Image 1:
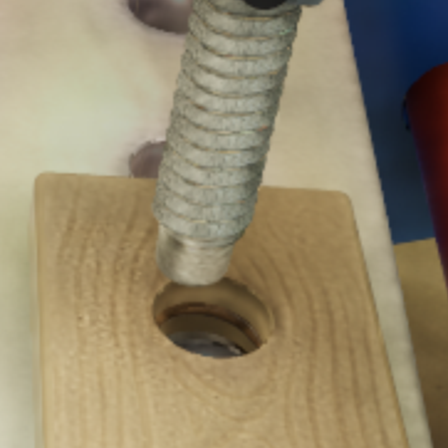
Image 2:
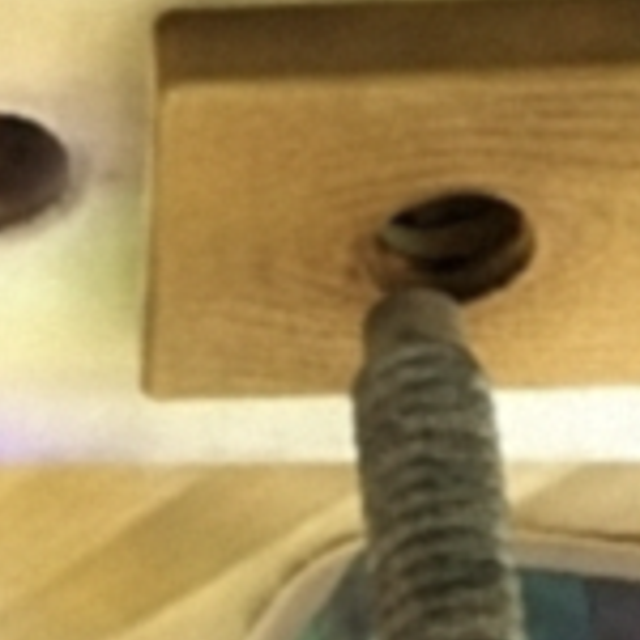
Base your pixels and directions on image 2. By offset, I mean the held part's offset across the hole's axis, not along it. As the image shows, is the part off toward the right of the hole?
No
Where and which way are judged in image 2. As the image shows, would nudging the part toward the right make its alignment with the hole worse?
No
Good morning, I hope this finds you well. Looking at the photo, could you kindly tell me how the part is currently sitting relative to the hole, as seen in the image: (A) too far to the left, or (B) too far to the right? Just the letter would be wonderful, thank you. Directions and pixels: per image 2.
A
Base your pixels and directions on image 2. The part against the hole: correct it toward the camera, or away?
toward the camera
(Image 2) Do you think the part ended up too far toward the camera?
No
